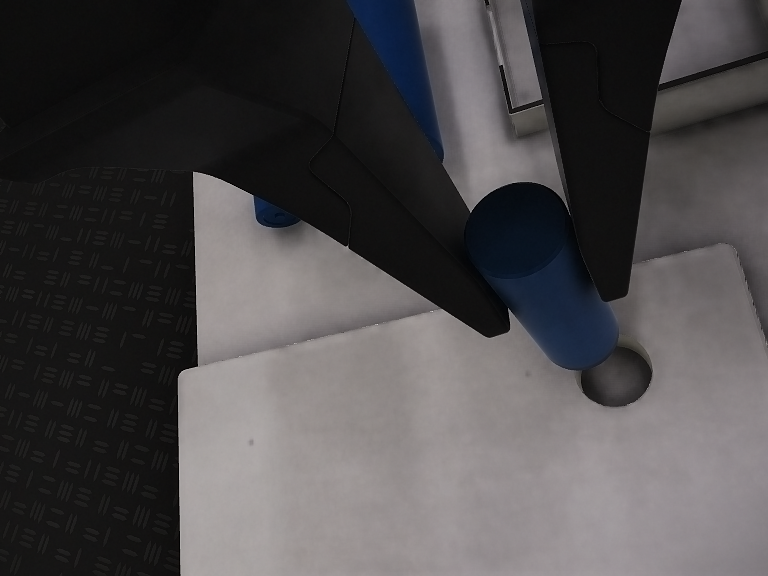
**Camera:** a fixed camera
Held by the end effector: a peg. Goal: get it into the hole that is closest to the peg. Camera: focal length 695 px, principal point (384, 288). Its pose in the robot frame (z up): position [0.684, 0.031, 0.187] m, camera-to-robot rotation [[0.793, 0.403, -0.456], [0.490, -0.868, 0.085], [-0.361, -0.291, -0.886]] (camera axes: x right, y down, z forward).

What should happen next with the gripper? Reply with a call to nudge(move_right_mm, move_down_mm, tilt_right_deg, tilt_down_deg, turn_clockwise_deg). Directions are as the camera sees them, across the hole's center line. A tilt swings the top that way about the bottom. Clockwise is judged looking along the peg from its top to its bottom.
nudge(4.8, 3.9, 4, 6, 0)
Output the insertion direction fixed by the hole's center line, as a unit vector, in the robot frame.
[0.00, 0.00, -1.00]
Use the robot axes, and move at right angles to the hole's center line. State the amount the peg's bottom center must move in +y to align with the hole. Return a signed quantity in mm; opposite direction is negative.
-0.8
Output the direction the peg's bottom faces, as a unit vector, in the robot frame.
[0.11, -0.04, -0.99]
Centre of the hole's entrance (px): (612, 369)
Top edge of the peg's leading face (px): (576, 297)
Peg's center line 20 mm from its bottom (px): (557, 298)
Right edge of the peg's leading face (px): (619, 329)
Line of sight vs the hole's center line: 11 degrees
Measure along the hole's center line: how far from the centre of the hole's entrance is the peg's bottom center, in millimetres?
Can't tell exactly from nearly end-on: about 8 to 25 mm. A side view would help.
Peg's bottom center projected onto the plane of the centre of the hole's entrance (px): (588, 354)
